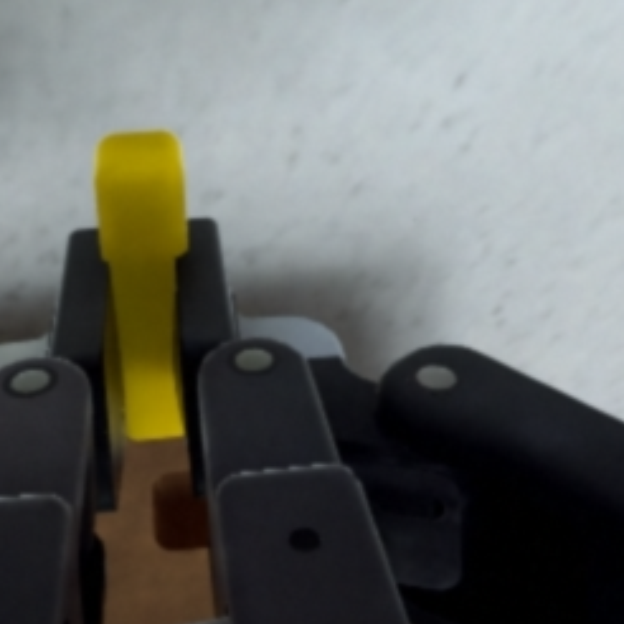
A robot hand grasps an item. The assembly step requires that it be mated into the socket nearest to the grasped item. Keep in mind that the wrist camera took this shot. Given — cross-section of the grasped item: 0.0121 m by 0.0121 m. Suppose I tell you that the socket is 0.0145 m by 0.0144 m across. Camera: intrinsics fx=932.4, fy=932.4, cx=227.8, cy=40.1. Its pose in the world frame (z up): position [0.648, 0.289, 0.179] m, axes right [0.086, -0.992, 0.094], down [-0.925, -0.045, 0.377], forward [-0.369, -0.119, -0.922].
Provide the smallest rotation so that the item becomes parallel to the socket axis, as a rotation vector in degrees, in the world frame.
[1, -7, -1]
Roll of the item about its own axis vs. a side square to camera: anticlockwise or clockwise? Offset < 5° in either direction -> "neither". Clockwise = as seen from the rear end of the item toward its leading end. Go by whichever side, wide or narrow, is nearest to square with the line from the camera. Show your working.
Across its leading end, its midline runs from [123, 418] to [192, 411]
Square to the camera, that would run from [123, 418] to [192, 410]
So it's rolled about 2° clockwise
Answer: neither
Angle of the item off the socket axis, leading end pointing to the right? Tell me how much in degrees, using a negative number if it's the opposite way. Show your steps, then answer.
Leading end at [158, 414]
50 mm back along its center line: [138, 164]
If it were straight, that would be at [144, 194]
The difference has a component of 5.0 px to the left
At about 7.52 px/mm, that's 5.0 / 7.52 = 0.7 mm
Its rear end leans asin(0.7 / 50) = 1° that way, so its leading end points to the right
Answer: 1
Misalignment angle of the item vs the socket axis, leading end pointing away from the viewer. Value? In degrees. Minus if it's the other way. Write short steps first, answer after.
If it were straight, the item would be seen about 33° from end-on
It's seen about 40° from end-on
Its rear end leans 40 - 33 = 7° away from the viewer, so its leading end points toward the viewer
Answer: -7
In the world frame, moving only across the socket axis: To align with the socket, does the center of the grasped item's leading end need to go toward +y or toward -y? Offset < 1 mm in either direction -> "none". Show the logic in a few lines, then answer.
Move to the right ≈ 5.1 mm, along [0.10, -1.00, 0.01]
Move away from the viewer ≈ 0.2 mm, along [0.23, 0.02, -0.97]
y: 5.1 × -1.0 + 0.2 × 0.02 = -5.1 mm
Answer: -y
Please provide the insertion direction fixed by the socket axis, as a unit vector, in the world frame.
[-0.97, -0.10, -0.23]
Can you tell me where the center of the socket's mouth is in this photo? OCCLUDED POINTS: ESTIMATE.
[192, 508]
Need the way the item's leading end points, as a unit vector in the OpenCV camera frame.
[0.02, 0.88, 0.48]
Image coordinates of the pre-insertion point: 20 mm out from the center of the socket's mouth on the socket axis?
[190, 447]
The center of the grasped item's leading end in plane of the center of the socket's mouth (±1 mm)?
No
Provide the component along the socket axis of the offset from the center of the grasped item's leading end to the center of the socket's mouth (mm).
30.6 mm
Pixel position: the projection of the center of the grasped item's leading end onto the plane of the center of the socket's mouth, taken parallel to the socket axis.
[164, 512]
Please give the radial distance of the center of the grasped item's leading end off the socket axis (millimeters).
5.1 mm
